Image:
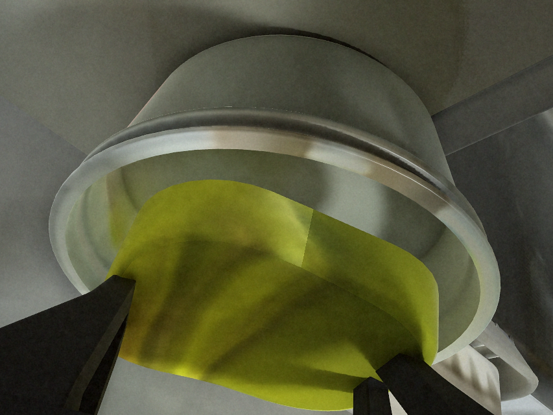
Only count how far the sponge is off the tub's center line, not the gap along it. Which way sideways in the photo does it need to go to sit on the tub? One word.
right
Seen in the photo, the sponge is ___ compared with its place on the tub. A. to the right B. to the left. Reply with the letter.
B
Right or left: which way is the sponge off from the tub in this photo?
It's off to the left.
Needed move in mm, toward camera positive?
-6 mm
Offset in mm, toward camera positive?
6 mm
